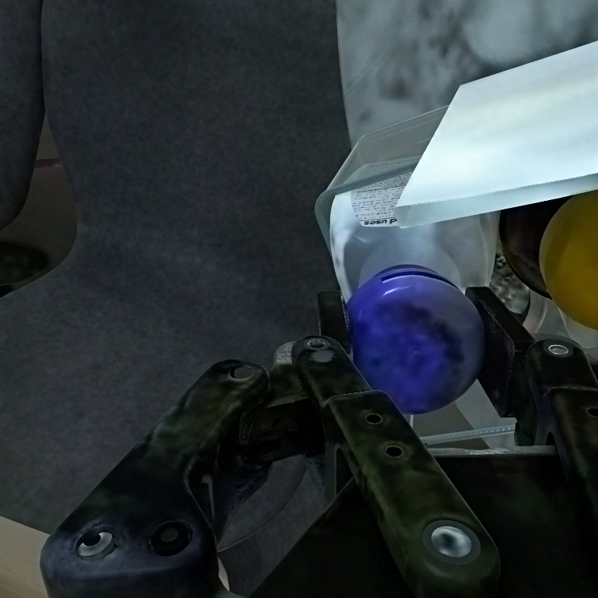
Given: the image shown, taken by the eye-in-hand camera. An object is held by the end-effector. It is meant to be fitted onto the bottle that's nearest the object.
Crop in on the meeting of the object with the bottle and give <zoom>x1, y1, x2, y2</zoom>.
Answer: <zoom>340, 200, 560, 420</zoom>
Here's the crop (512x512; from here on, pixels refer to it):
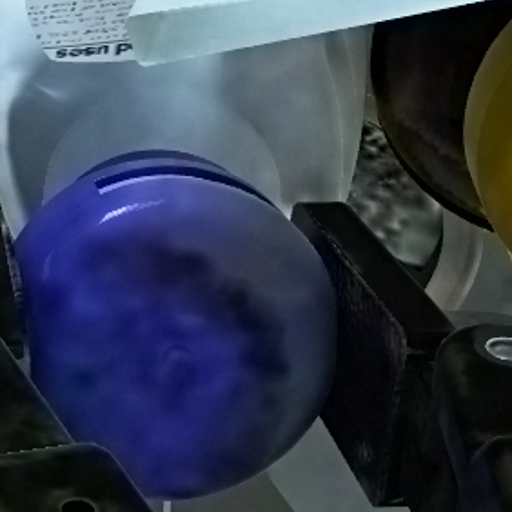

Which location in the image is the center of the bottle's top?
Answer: [156, 250]

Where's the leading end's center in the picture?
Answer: [152, 311]

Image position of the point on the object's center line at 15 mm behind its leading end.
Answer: [176, 357]

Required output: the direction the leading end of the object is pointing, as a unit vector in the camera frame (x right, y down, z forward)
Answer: [0.00, -0.29, 0.96]

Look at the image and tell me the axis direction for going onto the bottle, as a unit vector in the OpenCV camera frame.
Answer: [0.21, -0.46, 0.86]

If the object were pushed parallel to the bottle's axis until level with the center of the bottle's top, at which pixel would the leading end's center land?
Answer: [157, 249]

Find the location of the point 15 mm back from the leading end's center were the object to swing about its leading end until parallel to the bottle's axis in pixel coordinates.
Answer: [146, 378]

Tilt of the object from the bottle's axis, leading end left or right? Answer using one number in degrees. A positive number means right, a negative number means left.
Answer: -12

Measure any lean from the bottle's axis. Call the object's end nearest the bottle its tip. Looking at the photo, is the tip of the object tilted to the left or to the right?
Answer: To the left.

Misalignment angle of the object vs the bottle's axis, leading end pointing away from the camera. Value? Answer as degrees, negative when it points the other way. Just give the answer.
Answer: 11

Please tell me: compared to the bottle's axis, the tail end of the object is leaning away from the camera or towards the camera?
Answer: towards

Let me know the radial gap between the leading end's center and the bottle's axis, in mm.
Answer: 0.3 mm
